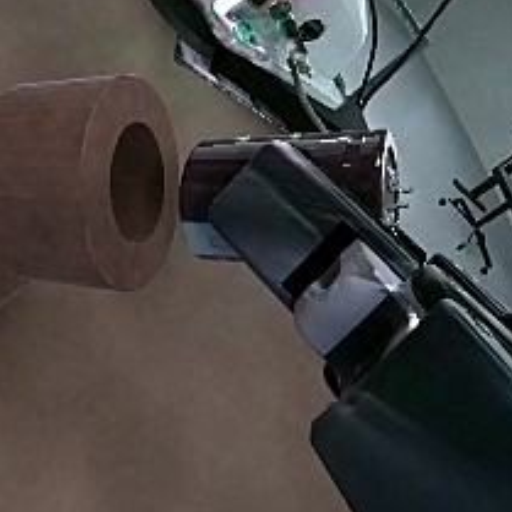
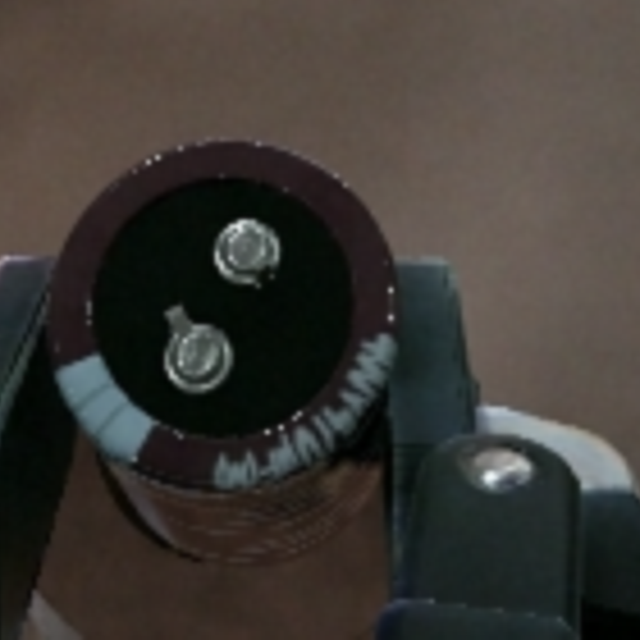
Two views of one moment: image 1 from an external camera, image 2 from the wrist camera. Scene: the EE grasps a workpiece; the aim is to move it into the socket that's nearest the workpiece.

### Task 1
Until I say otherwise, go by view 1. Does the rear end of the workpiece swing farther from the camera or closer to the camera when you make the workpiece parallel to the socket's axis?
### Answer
farther
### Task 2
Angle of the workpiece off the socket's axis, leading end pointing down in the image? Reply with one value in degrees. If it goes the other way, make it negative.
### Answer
-1
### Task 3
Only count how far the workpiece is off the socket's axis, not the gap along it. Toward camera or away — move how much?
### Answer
1 mm toward the camera.
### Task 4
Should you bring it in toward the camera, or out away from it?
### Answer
In toward the camera
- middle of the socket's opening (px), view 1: (139, 183)
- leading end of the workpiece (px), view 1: (207, 199)
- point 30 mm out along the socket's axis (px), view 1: (252, 181)
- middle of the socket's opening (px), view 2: (227, 422)
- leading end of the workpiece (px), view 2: (251, 421)
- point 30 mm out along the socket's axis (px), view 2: (250, 353)
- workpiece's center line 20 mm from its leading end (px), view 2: (240, 376)
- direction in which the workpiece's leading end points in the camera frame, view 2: [0.03, 0.50, 0.86]
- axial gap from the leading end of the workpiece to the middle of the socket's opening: 18 mm
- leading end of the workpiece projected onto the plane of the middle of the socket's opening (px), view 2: (237, 458)
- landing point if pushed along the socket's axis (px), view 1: (141, 199)
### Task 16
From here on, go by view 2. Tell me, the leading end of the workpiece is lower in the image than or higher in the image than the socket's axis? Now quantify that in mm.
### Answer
4 mm lower
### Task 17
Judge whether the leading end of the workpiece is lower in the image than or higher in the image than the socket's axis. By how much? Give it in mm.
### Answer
4 mm lower
